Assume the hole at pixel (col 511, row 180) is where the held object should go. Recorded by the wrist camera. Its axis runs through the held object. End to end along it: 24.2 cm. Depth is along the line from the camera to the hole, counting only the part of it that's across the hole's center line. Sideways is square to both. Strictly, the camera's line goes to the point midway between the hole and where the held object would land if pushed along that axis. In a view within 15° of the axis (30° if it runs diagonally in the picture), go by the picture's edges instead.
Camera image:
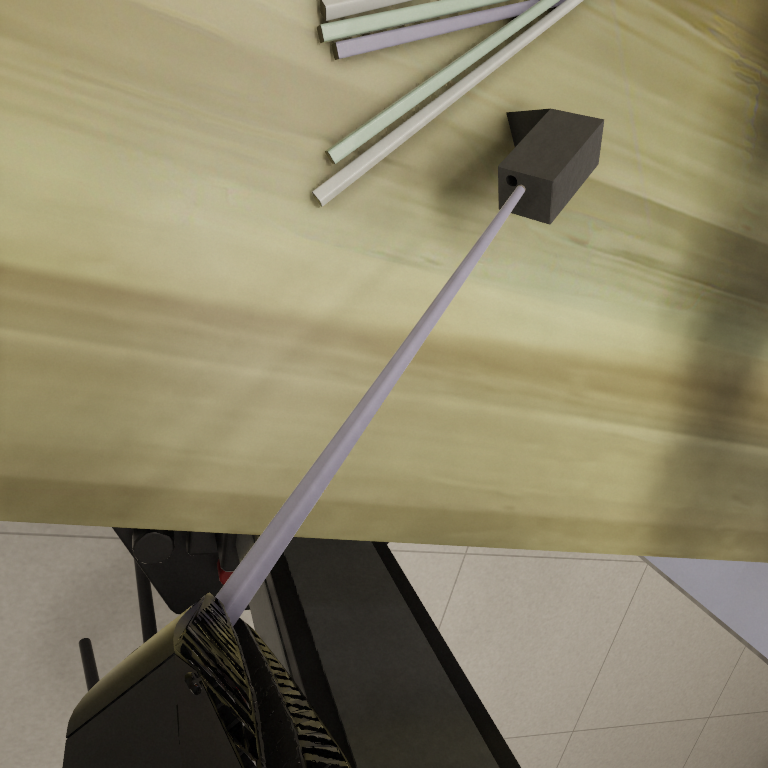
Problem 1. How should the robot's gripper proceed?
Swing the held object's back end 4° to the left and 5° away from the viewer, pivoting on its leading end. Shift the held object 5.8 mm to the left and 9.5 mm away from the viewer. Then push it straight in.
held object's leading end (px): [521, 188]
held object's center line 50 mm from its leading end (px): [474, 255]
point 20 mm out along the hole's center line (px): [490, 205]
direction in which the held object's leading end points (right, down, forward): [0.50, -0.72, 0.48]

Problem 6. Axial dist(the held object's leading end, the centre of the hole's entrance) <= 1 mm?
no
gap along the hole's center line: 8.8 mm
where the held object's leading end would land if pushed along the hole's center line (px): [530, 177]
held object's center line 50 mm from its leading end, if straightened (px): [463, 255]
